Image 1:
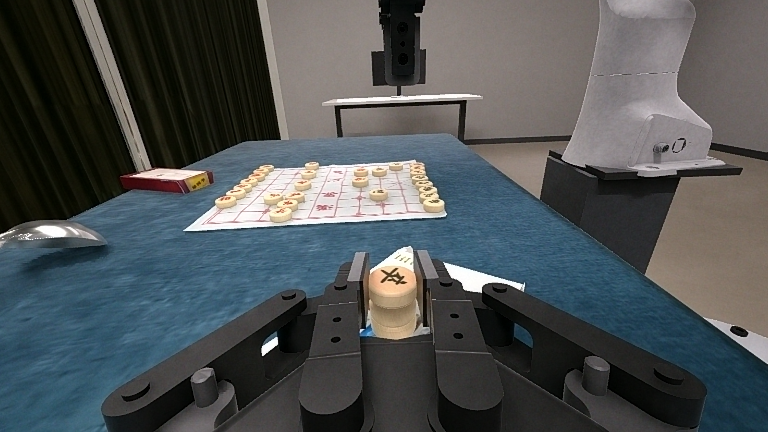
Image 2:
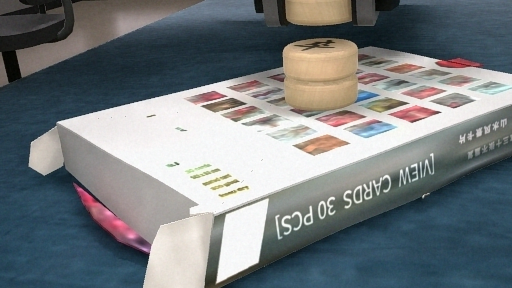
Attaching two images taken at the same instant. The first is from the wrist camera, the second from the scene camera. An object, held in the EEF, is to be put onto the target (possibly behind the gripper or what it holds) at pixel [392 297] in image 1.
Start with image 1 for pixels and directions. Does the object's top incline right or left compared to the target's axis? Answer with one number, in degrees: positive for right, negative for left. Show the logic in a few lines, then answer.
Lower end at (392, 293)
10 mm back along its center line: (392, 277)
If it were straight, that would be at (392, 277)
The difference has a component of 0.0 px right
At about 2.0 px/mm, that's 0.0 / 2.0 = 0.0 mm
Its top leans asin(0.0 / 10) = 0° that way
So: 0

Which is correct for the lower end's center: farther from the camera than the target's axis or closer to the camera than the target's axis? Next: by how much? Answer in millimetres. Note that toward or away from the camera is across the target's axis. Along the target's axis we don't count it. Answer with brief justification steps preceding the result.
Image 1: lower end at (392, 293), target at (392, 297)
Image 2: lower end at (322, 19), target at (319, 45)
Let g be the gap along the axis, d the offset away from image 1's camera, and s the offset to the right in image 1
s ≈ 0.1 mm
In image 1 it looks 2.2 mm out along the axis: 0.78 g + 0.63 d = 2.2
In image 2 it looks 8.8 mm out along the axis: 0.97 g - 0.22 d + 0.05 s = 8.8
Solving: g = 7.7 mm, d = -6.0 mm
So: closer, 6.0 mm

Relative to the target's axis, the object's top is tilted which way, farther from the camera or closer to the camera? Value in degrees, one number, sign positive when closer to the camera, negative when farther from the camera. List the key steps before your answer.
If it were straight, the object would be seen about 52° from end-on
It's seen about 52° from end-on
Its top leans 52 - 52 = 0°
So: 0
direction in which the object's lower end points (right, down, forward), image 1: [0.04, 0.92, 0.40]
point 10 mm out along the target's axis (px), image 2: (318, 15)
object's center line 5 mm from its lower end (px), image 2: (322, 4)
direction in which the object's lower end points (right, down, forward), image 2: [0.07, 0.92, 0.38]
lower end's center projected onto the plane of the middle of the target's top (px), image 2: (323, 41)
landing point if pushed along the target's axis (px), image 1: (393, 305)

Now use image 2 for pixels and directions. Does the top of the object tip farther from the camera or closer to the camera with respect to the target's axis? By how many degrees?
0°
